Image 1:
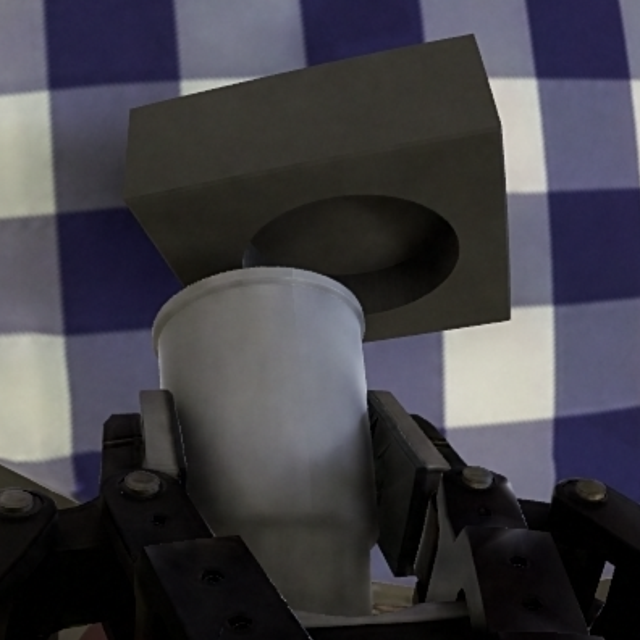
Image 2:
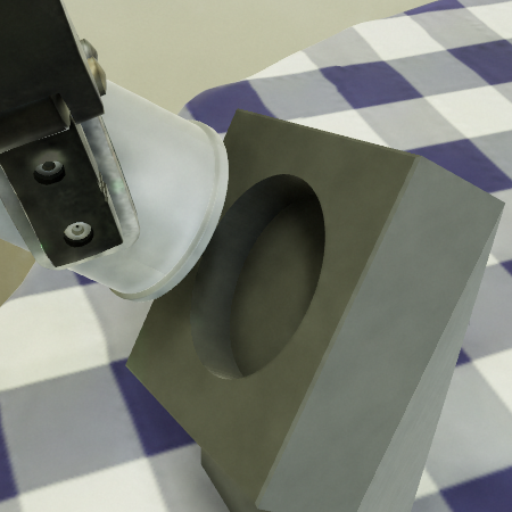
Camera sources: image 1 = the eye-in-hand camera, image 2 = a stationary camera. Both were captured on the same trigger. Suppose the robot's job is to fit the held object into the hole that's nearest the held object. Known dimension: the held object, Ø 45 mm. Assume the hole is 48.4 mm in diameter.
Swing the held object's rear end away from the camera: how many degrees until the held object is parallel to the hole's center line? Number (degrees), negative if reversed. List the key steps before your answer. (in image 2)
If it were straight, the held object would be seen about 64° from end-on
It's seen about 59° from end-on
Its rear end leans 64 - 59 = 5° nearer to the camera, so its leading end points further from the camera
Answer: +5
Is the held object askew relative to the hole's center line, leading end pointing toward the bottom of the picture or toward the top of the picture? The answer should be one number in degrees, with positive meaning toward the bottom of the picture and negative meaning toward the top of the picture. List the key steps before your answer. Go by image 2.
Leading end at (164, 212)
10 mm back along its center line: (130, 196)
If it were straight, that would be at (128, 197)
The difference has a component of 2.2 px toward the top of the picture
At about 4.38 px/mm, that's 2.2 / 4.38 = 0.5 mm
Its rear end leans asin(0.5 / 10) = 3° that way, so its leading end points toward the bottom of the picture
Answer: +3
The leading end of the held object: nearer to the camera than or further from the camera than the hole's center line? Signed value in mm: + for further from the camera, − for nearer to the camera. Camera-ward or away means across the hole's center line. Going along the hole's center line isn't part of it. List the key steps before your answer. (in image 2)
Image 2: leading end at (164, 212), hole at (251, 274)
Image 1: leading end at (258, 330), hole at (351, 262)
Let g be the gap along the axis, d the offset away from image 2's camera, and s the offset downward in image 2
s ≈ -6.0 mm
In image 2 it looks 24.4 mm out along the axis: 0.84 g + 0.54 d + 0.01 s = 24.4
In image 1 it looks -21.1 mm across the axis (right is positive): -0.98 d + 0.2 s = -21.1
Solving: g = 16.1 mm, d = 20.3 mm
Answer: +20.3
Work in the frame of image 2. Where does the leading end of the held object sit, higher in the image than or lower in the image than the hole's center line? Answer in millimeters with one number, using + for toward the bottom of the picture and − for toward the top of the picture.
-6.0
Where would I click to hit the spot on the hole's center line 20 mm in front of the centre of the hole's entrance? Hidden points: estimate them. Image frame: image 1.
(359, 342)
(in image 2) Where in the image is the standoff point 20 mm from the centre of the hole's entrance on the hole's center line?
(178, 246)
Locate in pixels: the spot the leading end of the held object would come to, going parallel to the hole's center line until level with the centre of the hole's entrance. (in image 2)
(219, 234)
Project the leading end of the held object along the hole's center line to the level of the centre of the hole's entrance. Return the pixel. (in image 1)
(256, 267)
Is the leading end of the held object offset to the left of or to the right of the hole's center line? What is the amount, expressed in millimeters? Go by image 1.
Left, 21.1 mm
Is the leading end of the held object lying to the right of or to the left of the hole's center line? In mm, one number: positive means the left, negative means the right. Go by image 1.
+21.1
